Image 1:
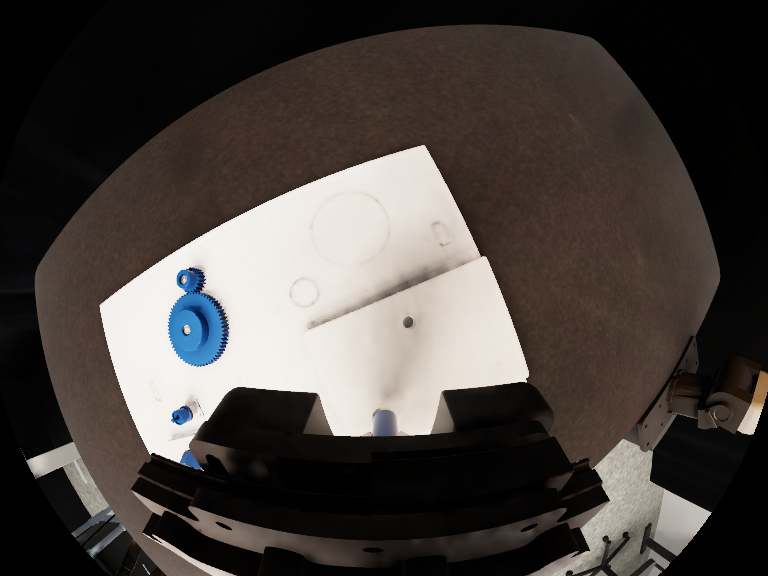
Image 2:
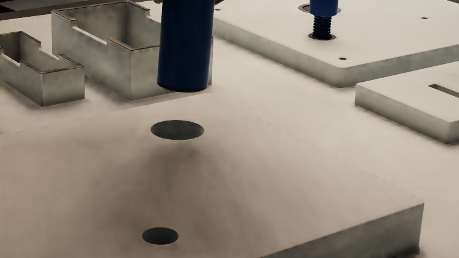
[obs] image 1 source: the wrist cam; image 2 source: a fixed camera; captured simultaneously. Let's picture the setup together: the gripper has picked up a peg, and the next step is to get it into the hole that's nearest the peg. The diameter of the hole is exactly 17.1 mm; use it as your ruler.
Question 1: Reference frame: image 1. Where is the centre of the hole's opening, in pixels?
(383, 417)
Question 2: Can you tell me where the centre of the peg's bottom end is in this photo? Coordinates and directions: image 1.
(385, 419)
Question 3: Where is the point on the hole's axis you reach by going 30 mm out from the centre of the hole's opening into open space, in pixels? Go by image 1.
(386, 434)
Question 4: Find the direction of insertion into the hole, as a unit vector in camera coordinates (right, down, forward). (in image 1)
[-0.06, 0.09, 0.99]
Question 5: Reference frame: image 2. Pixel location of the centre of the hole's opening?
(177, 129)
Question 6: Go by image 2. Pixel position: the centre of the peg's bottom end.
(182, 86)
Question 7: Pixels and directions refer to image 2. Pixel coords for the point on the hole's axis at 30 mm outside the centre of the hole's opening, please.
(179, 40)
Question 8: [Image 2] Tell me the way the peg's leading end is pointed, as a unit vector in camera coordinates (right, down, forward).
[-0.09, 0.95, 0.29]
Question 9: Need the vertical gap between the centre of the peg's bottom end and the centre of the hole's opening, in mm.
17
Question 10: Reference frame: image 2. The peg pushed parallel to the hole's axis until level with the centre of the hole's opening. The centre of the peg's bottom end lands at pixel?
(180, 135)
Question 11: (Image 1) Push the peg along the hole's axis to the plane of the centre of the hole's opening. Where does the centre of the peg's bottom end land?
(383, 411)
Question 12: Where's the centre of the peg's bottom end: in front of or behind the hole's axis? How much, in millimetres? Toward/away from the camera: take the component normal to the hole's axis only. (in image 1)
5 mm in front
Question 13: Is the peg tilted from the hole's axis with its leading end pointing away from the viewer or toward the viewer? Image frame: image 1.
toward
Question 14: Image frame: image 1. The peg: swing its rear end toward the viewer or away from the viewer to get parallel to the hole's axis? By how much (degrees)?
4° toward
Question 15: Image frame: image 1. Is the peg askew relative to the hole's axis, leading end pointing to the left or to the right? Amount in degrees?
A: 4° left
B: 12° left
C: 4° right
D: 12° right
C
